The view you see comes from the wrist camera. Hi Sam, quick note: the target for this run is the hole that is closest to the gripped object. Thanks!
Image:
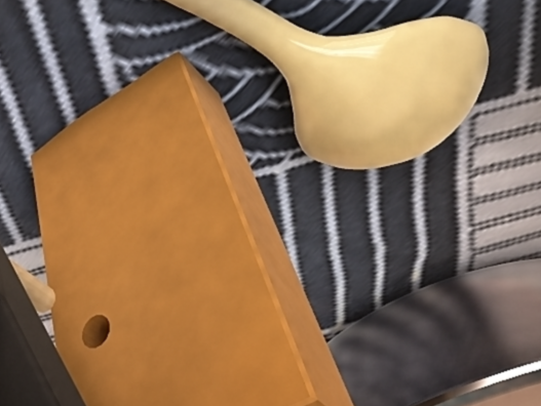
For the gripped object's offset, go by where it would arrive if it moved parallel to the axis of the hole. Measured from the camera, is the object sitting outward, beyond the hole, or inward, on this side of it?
Inward
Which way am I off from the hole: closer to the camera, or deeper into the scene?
Closer to the camera.
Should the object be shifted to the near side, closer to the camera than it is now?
No
